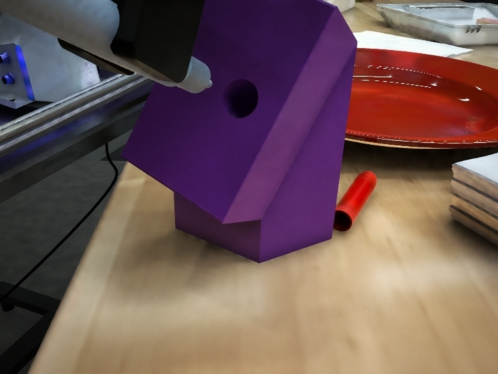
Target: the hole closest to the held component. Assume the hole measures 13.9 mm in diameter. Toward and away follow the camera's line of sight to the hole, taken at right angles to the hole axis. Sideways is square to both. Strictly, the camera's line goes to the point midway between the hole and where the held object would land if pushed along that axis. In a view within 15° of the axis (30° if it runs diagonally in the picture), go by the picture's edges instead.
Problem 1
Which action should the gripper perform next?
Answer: It's lined up and straight, so slide it straight in.
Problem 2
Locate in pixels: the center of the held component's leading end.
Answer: (209, 84)
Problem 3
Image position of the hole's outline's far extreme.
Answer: (224, 91)
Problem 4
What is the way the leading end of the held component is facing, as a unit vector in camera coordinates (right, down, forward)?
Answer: [0.36, 0.03, 0.93]
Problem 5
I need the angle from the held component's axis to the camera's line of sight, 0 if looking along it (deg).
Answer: 29°
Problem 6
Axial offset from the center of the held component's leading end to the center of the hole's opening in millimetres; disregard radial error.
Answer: 24 mm
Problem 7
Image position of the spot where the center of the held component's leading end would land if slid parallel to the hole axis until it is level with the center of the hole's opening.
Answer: (240, 98)
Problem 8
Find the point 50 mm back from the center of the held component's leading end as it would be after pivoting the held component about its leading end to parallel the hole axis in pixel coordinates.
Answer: (103, 34)
